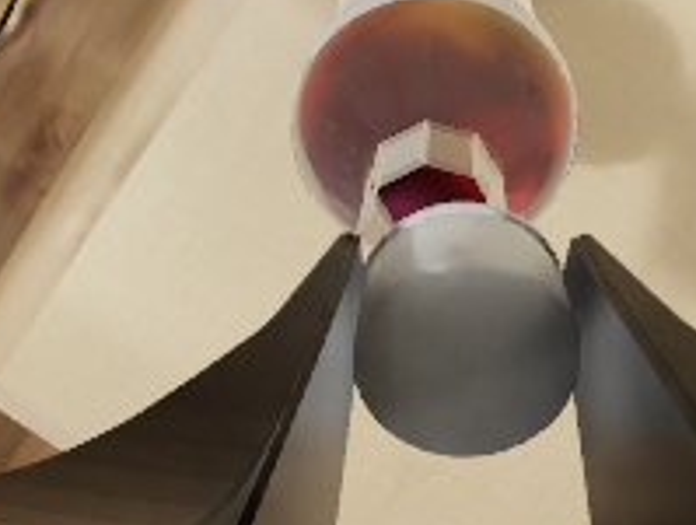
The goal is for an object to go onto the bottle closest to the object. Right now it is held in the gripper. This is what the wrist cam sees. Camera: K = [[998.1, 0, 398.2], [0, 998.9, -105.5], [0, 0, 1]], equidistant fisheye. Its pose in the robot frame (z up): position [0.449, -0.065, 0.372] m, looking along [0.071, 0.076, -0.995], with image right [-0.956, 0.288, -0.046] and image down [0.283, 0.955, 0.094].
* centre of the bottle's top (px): (431, 225)
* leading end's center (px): (461, 297)
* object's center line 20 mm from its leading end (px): (465, 356)
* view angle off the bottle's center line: 24°
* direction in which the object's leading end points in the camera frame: [0.04, -0.02, 1.00]
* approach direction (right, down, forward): [0.05, -0.09, 0.99]
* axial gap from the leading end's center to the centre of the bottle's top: 21.9 mm
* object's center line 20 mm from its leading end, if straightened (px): (463, 365)
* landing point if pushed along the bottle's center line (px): (460, 238)

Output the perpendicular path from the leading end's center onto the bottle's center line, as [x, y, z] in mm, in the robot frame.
[4.1, -3.8, 0.0]

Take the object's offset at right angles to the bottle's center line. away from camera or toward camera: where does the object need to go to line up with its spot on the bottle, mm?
toward camera, 2.5 mm

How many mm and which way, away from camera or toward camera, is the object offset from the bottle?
2.5 mm away from the camera.

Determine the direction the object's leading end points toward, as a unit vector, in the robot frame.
[0.03, 0.07, -1.00]

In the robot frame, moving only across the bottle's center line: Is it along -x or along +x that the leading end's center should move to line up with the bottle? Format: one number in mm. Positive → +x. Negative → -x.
4.1

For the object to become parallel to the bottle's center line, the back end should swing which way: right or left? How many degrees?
left, 1°

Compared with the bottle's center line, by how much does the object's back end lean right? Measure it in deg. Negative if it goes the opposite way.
1

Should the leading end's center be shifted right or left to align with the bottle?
left

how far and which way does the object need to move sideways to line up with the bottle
5.0 mm left

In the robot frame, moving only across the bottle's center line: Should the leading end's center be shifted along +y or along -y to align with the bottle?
-y
